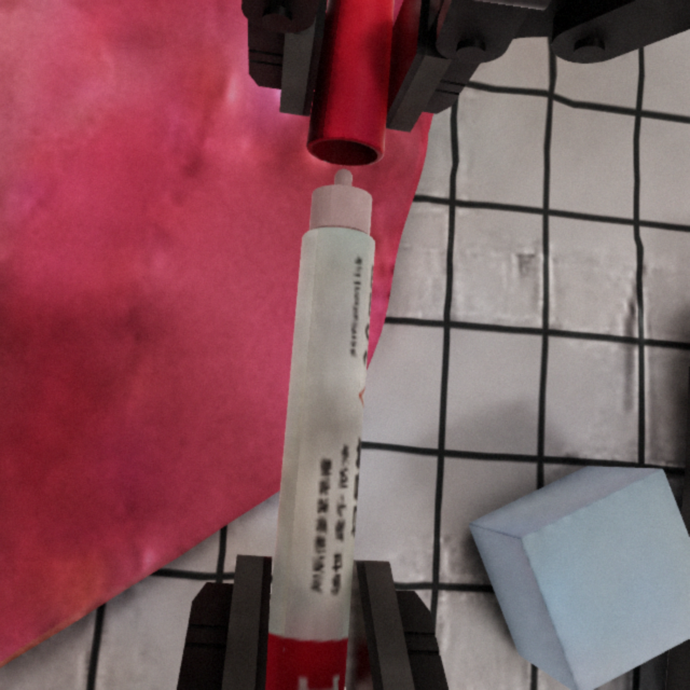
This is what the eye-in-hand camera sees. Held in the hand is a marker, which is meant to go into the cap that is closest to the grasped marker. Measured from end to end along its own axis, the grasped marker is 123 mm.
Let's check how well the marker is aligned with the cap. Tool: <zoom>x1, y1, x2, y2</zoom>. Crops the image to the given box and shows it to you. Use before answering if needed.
<zoom>200, 30, 520, 350</zoom>
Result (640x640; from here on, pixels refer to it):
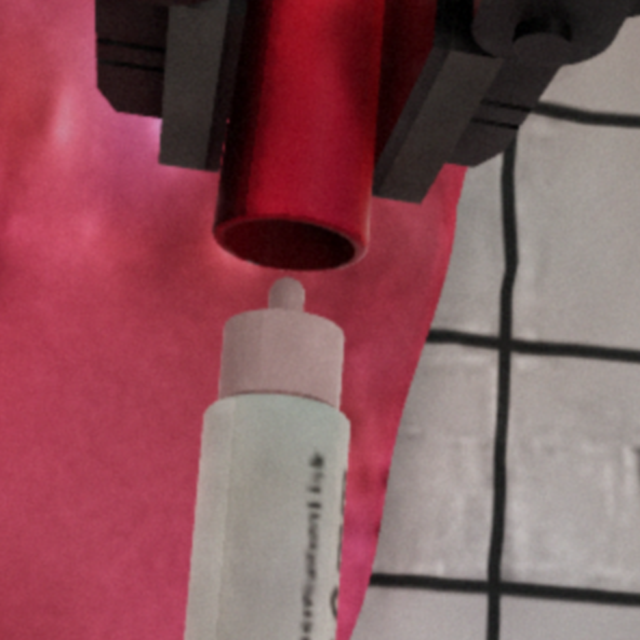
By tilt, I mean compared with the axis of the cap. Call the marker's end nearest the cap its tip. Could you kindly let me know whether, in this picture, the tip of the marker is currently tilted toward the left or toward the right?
The tip is tilted toward the left.
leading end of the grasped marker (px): [288, 278]
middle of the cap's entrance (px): [289, 245]
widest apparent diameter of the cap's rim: 133 px
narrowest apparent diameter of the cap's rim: 49 px
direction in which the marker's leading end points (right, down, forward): [0.07, -0.98, 0.19]
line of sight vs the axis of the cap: 69 degrees
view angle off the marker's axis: 66 degrees
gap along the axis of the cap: 0.0035 m
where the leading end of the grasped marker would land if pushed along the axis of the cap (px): [291, 245]
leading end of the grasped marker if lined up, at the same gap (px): [285, 278]
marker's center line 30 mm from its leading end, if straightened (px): [257, 558]
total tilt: 4 degrees
